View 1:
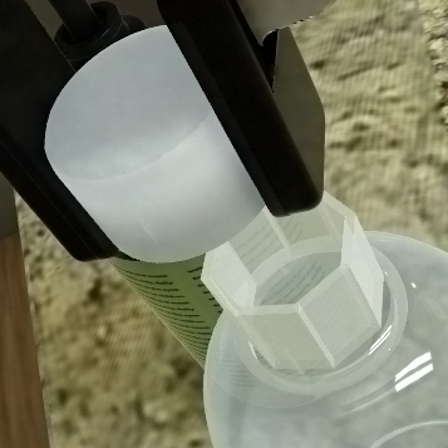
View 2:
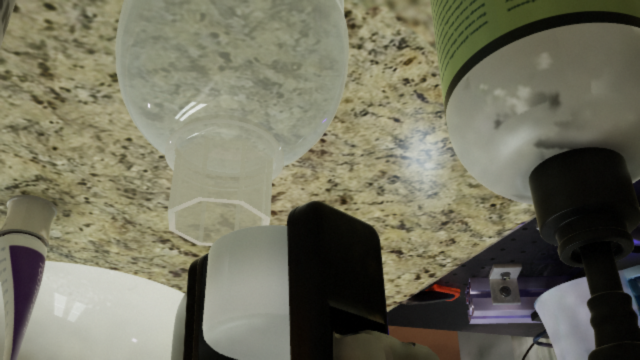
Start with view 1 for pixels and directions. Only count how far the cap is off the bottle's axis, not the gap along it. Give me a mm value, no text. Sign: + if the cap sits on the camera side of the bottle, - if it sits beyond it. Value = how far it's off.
-12.3
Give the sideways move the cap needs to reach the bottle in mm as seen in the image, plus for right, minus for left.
+5.4 mm
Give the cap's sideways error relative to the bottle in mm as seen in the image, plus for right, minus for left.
-5.4 mm
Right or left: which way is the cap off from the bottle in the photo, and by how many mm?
Left, 5.4 mm
